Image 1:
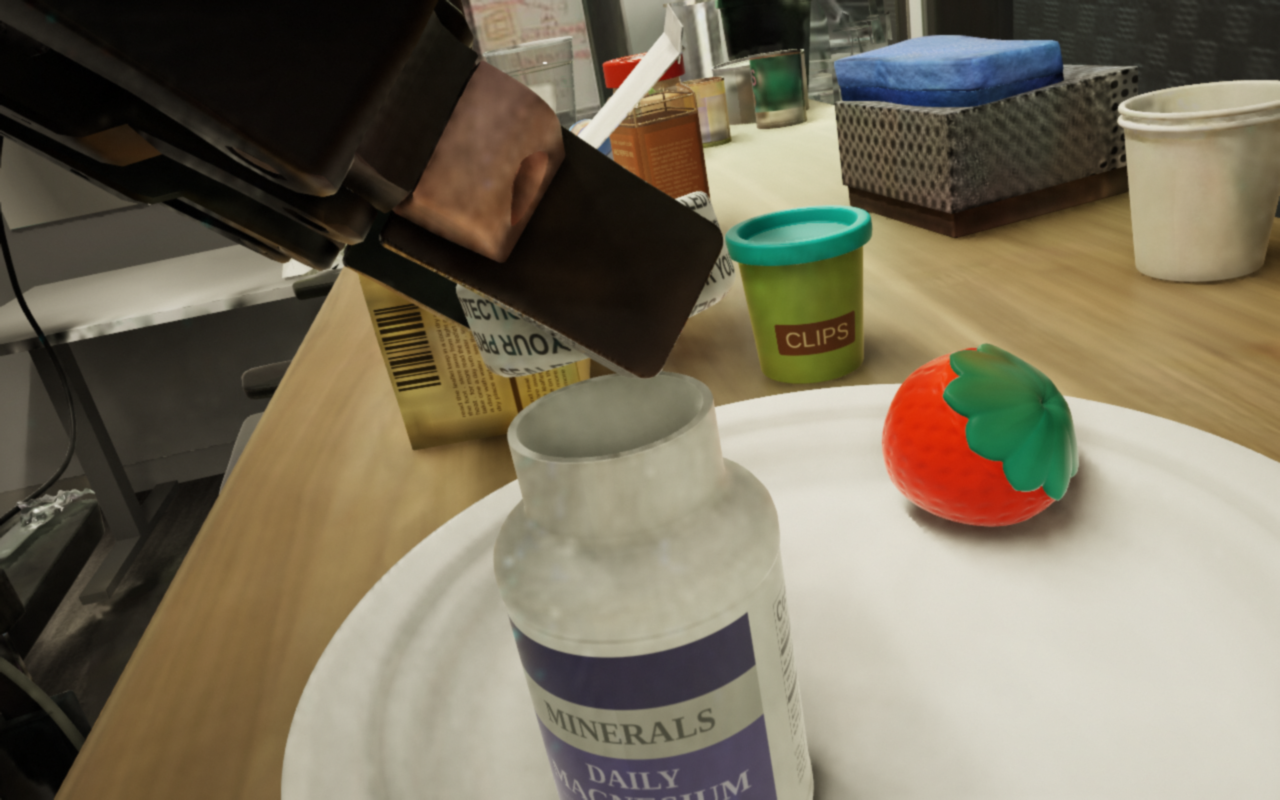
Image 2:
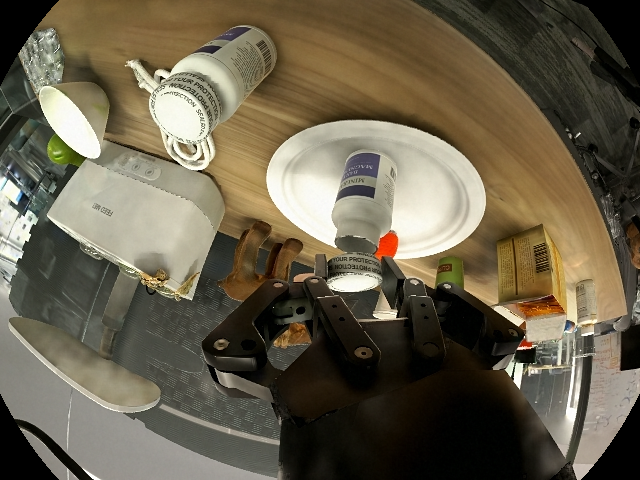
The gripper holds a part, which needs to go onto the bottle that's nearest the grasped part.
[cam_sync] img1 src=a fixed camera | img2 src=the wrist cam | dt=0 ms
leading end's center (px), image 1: [615, 332]
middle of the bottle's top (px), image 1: [609, 412]
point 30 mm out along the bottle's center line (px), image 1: [569, 220]
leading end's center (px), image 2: [352, 263]
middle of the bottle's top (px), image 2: [355, 246]
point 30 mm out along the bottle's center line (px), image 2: [347, 286]
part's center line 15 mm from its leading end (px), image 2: [354, 283]
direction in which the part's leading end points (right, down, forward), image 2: [0.00, -0.87, 0.50]
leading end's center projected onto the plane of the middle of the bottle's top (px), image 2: [356, 248]
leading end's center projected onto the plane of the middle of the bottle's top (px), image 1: [629, 402]
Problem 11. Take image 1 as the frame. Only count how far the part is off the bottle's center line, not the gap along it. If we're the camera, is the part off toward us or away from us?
away from us
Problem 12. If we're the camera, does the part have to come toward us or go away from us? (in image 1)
toward us
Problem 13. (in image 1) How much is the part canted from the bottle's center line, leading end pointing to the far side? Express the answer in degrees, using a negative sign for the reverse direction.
-12
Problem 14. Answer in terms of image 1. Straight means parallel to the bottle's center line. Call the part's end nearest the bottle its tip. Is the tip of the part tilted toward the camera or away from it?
toward
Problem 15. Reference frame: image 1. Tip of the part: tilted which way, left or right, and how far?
9° to the right
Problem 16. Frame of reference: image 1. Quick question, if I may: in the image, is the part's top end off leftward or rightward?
It is off 9° leftward.
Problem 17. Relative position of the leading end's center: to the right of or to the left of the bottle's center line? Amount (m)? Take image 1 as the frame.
right, 0.0033 m
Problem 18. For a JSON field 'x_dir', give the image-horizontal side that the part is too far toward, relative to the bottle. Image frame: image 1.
right
